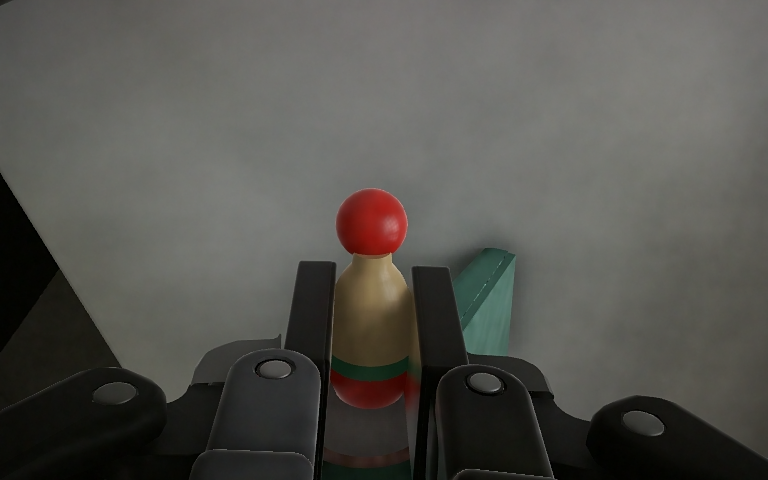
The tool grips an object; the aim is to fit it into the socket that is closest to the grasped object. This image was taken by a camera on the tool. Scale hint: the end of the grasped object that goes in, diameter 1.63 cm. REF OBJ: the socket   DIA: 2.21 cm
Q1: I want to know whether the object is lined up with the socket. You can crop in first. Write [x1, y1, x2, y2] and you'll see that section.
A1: [70, 30, 520, 480]
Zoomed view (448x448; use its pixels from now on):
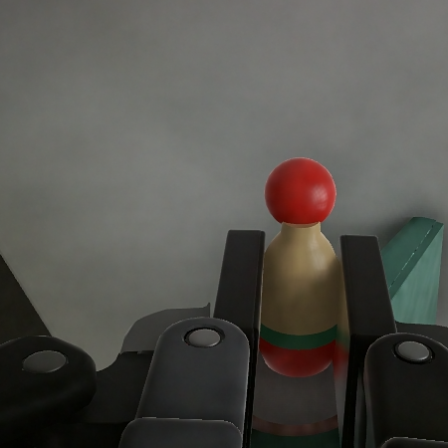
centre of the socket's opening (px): [295, 381]
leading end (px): [297, 358]
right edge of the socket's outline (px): [358, 380]
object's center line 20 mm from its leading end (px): [299, 264]
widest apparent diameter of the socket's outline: 125 px
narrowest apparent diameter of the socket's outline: 81 px
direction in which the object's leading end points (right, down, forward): [-0.03, 0.89, 0.46]
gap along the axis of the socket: 0 mm
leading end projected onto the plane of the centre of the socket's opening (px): [297, 359]
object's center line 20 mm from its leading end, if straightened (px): [296, 264]

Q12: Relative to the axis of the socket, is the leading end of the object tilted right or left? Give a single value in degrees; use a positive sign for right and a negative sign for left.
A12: -1.5

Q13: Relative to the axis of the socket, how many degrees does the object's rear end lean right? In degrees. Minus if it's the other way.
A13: 1.5

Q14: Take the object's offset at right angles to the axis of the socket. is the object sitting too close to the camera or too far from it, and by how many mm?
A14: too far from the camera, 6 mm

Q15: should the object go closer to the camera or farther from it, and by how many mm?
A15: closer to the camera, 6 mm
